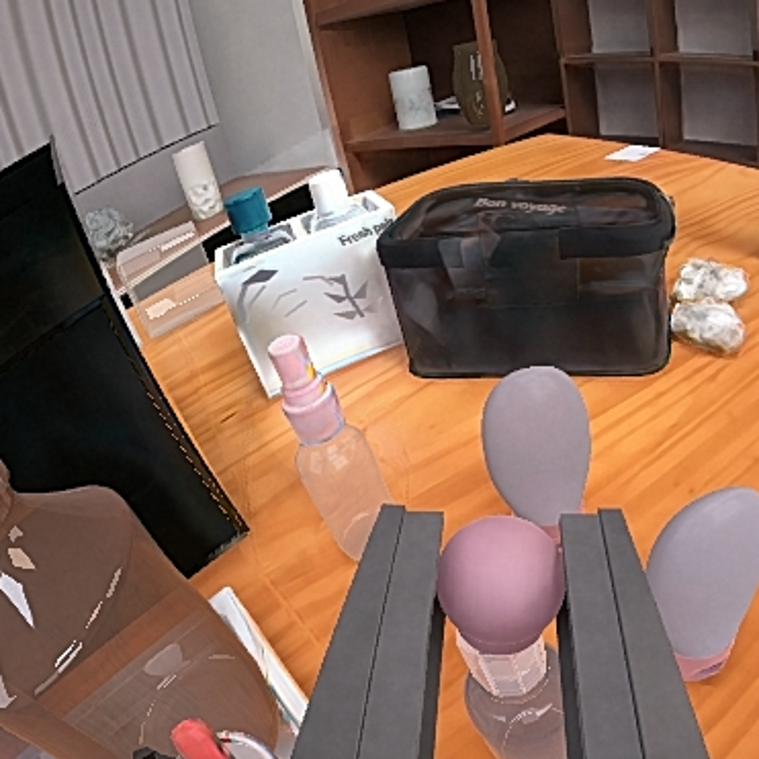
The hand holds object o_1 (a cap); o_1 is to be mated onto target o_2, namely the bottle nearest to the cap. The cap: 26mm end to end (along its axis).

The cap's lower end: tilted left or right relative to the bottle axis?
left
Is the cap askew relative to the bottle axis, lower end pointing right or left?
left
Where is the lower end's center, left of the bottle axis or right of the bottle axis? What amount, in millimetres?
right, 1.6 mm
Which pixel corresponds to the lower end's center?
(500, 616)
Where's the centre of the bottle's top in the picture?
(495, 623)
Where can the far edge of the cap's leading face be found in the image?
(488, 582)
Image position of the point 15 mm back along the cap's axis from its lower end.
(501, 573)
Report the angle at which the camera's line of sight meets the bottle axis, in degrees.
31.0°
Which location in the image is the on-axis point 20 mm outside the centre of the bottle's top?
(476, 572)
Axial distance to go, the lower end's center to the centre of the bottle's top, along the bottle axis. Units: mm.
2.7 mm
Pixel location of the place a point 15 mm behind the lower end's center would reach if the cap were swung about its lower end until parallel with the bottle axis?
(487, 578)
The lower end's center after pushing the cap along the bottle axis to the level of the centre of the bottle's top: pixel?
(502, 623)
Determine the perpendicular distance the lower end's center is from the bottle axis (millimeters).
1.7 mm
